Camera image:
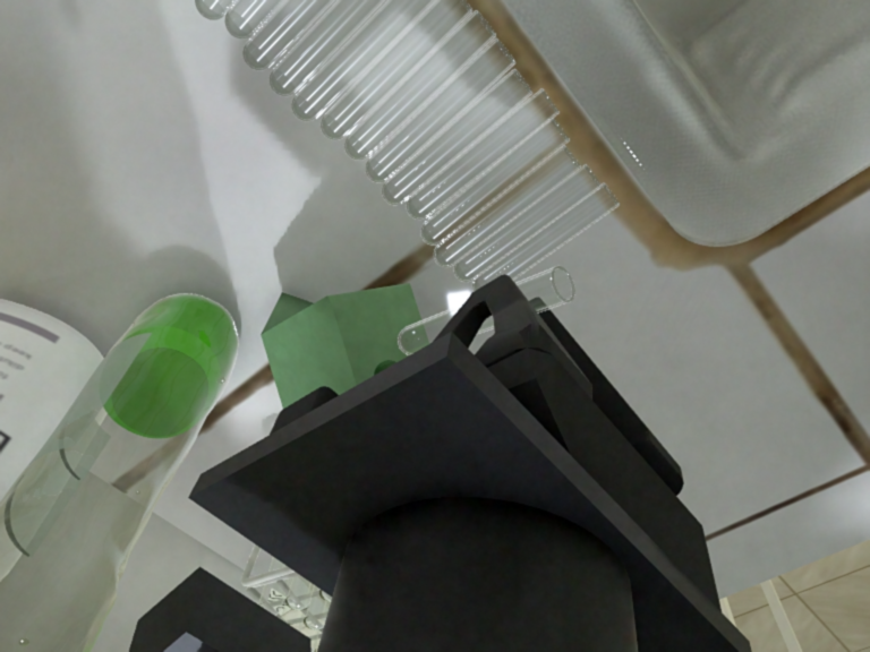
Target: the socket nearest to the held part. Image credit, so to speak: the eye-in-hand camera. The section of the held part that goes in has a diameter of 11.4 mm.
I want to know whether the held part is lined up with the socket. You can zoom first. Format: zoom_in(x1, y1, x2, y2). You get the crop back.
zoom_in(330, 270, 500, 440)
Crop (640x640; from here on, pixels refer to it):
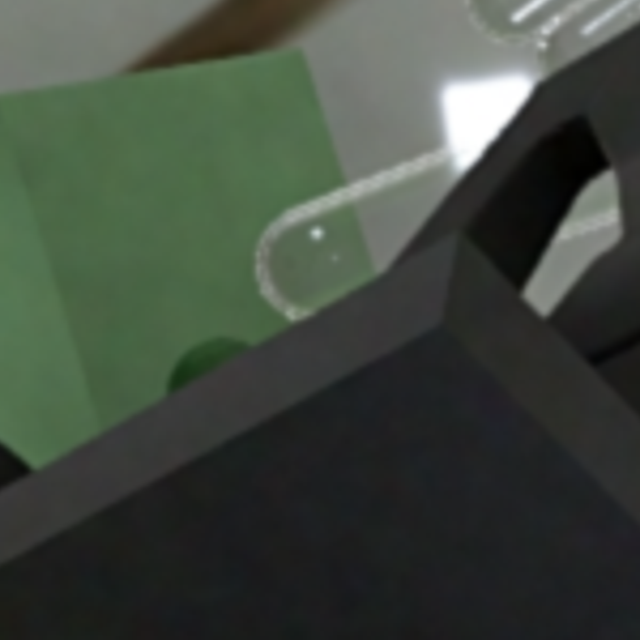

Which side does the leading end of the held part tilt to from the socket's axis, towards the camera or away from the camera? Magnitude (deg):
2.6 deg towards

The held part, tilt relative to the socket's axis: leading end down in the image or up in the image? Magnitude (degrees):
1.4 deg up

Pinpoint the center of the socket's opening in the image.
(235, 420)

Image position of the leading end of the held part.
(276, 278)

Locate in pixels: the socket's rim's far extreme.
(295, 395)

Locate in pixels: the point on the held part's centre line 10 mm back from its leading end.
(345, 252)

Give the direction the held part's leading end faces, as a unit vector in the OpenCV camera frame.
[-0.69, 0.27, 0.67]

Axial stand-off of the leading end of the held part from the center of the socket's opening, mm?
10.5 mm

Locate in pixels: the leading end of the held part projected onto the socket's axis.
(300, 397)

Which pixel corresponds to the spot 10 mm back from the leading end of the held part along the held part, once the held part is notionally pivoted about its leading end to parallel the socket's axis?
(340, 251)
